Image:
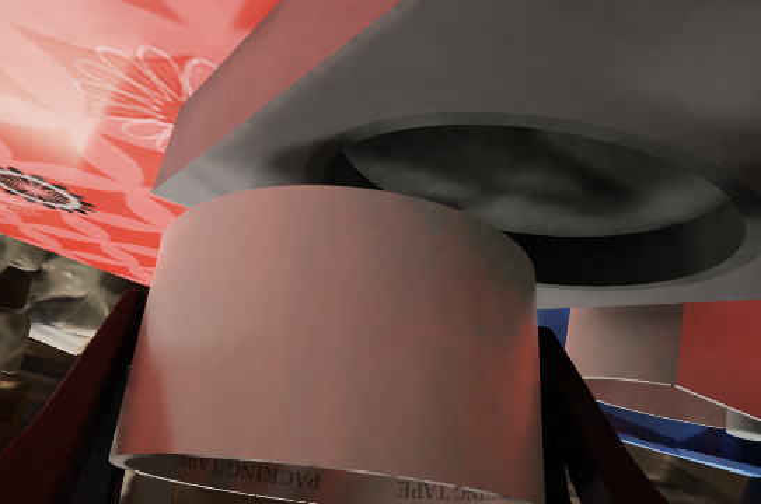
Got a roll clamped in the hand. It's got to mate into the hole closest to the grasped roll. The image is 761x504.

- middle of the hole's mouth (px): [509, 224]
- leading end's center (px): [343, 281]
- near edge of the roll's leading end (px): [331, 185]
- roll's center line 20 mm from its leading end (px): [334, 367]
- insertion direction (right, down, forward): [0.24, -0.93, 0.26]
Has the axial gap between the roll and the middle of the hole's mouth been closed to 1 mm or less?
no
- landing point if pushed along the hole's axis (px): [362, 200]
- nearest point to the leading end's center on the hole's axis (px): [494, 311]
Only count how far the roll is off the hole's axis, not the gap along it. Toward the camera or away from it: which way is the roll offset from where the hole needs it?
Away
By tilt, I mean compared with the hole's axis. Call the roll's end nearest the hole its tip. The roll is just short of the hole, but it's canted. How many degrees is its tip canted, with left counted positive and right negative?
+9°
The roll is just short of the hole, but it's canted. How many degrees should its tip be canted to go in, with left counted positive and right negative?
-9°
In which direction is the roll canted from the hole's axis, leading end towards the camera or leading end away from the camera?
away
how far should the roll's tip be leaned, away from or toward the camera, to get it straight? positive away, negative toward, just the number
-9°
